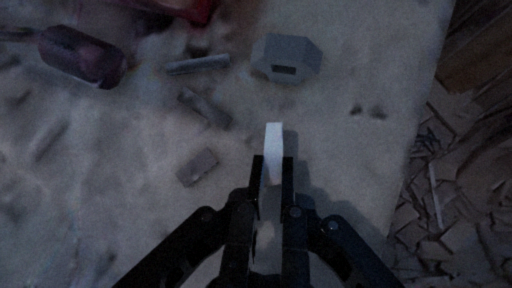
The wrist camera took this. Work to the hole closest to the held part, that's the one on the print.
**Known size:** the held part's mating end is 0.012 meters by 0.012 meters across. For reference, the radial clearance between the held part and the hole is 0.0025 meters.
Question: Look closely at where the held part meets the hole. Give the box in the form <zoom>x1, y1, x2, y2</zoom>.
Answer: <zoom>180, 30, 360, 210</zoom>
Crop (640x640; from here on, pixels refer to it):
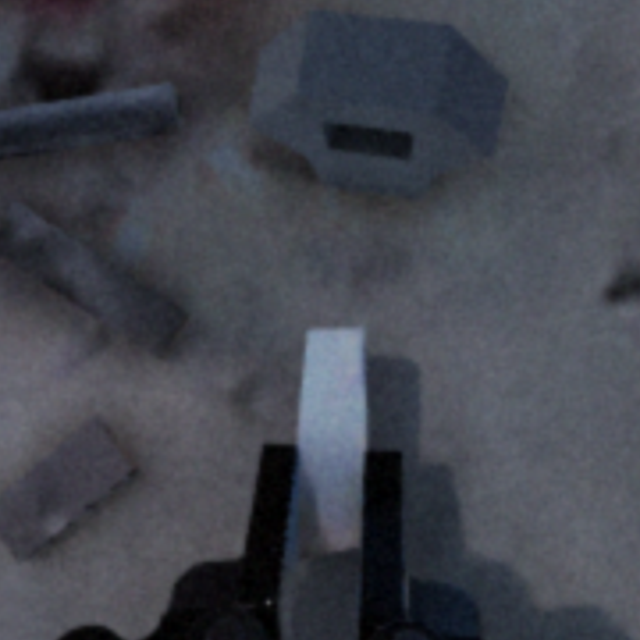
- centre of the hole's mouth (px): [368, 141]
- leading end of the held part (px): [336, 325]
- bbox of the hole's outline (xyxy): [320, 121, 413, 160]
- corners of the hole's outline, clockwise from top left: [320, 121], [413, 133], [411, 160], [327, 148]
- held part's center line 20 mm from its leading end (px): [333, 429]
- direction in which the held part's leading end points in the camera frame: [0.03, -0.99, -0.12]
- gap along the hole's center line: 35.9 mm
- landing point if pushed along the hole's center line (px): [370, 138]
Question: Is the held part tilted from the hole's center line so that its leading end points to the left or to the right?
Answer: left
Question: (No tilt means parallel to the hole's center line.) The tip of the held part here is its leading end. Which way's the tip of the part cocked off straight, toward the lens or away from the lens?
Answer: Toward
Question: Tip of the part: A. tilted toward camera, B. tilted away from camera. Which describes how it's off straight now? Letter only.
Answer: A
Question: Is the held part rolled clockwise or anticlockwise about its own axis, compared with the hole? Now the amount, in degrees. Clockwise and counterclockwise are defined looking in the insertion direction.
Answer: 3.2° clockwise
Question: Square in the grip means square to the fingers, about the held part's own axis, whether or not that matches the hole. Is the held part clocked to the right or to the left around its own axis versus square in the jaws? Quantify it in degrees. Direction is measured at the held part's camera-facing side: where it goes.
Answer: 0.6° right
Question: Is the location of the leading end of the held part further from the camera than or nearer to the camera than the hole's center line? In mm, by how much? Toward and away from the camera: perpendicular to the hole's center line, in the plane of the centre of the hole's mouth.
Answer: Hard to tell from this view: somewhere between 8.0 mm nearer and 2.0 mm further. I'd look again from closer, or from another side.
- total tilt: 10.1°
